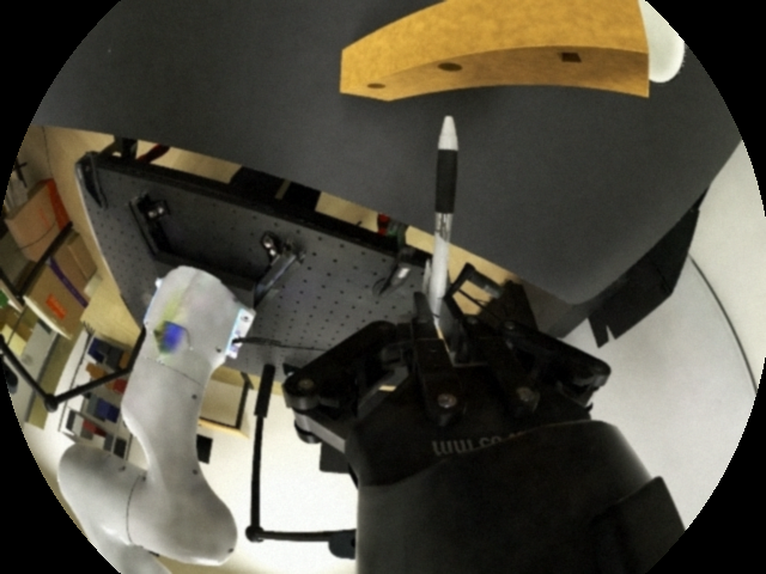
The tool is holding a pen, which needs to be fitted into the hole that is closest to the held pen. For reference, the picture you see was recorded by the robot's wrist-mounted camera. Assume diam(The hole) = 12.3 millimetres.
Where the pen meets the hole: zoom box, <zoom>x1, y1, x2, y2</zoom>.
<zoom>340, 20, 530, 210</zoom>
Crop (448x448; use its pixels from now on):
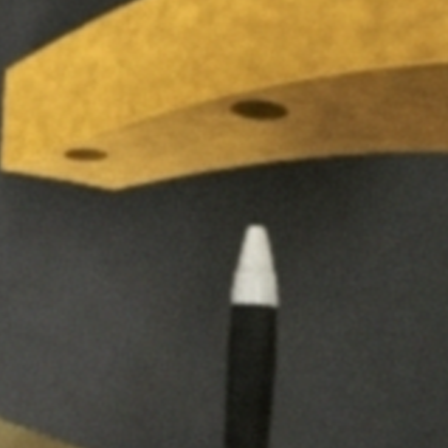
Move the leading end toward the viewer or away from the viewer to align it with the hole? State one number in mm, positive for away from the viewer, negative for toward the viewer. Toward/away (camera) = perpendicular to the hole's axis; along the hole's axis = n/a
-9.2
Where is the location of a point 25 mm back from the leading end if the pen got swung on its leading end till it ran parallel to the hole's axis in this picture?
(250, 332)
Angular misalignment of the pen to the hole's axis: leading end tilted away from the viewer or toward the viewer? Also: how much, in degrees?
1° toward
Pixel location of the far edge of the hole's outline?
(259, 119)
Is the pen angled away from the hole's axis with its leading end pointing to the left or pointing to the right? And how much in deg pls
1° left
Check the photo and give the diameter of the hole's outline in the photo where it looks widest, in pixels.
58
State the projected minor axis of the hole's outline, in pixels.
19
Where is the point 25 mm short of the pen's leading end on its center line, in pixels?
(253, 332)
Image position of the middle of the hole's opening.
(259, 110)
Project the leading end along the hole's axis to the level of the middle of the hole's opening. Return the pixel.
(259, 124)
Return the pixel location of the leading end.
(256, 226)
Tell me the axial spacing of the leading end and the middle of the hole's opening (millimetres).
26.0
